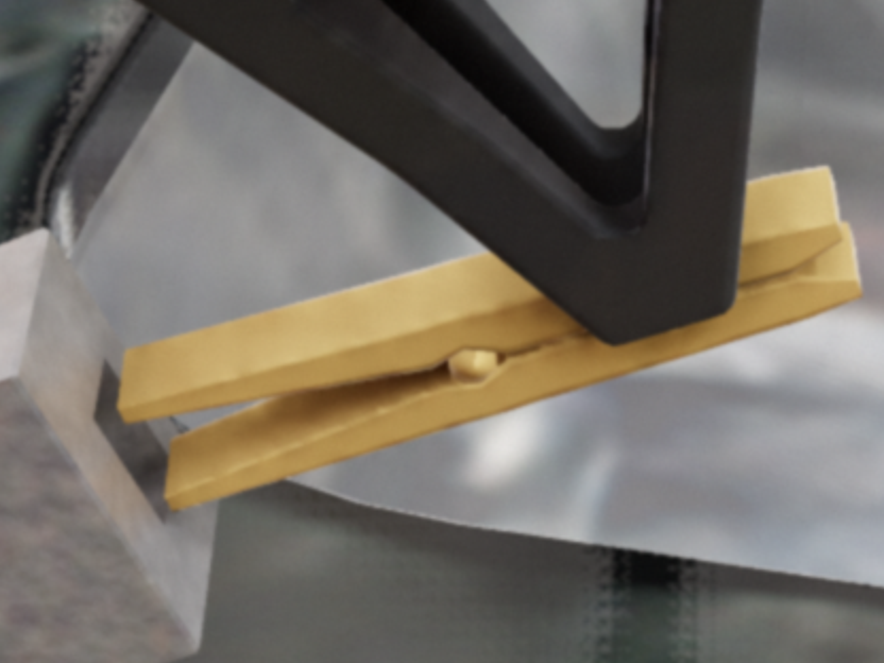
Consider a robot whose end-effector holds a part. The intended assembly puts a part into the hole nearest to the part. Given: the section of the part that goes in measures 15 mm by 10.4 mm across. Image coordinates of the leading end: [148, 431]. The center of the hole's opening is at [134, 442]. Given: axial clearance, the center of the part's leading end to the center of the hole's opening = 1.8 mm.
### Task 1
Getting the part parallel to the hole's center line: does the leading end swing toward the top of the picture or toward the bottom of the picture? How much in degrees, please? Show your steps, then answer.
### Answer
Leading end at [148, 431]
50 mm back along its center line: [587, 304]
If it were straight, that would be at [570, 273]
The difference has a component of 35.5 px toward the bottom of the picture
At about 9.55 px/mm, that's 35.5 / 9.55 = 3.7 mm
Its rear end leans asin(3.7 / 50) = 4° that way, so its leading end points toward the top of the picture
Answer: Down, 4°

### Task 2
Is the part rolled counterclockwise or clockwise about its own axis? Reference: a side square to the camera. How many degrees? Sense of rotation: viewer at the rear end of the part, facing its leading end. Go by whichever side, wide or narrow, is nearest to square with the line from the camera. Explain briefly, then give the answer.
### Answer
Across its leading end, its midline runs from [121, 378] to [175, 482]
Square to the camera, that would run from [128, 364] to [168, 498]
So it's rolled about 34° counterclockwise
Answer: Counterclockwise, 34°

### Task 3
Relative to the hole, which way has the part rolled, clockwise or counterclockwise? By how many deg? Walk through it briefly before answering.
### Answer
Across its leading end, its midline runs from [121, 378] to [175, 482]
Matched to the hole, that would run from [121, 377] to [175, 483]
So it's rolled about 1° counterclockwise
Answer: Counterclockwise, 1°

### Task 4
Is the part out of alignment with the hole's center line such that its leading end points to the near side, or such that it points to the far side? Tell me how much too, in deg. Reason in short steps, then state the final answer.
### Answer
If it were straight, the part would be seen about 69° from end-on
It's seen about 73° from end-on
Its rear end leans 73 - 69 = 4° to the far side, so its leading end points to the near side
Answer: Near side, 4°

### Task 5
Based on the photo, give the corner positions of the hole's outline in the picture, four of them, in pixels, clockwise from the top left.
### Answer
[104, 357], [174, 464], [164, 527], [93, 418]

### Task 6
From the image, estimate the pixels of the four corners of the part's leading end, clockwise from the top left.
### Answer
[124, 349], [179, 454], [172, 512], [117, 407]

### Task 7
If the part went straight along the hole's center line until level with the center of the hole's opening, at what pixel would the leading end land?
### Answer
[133, 437]
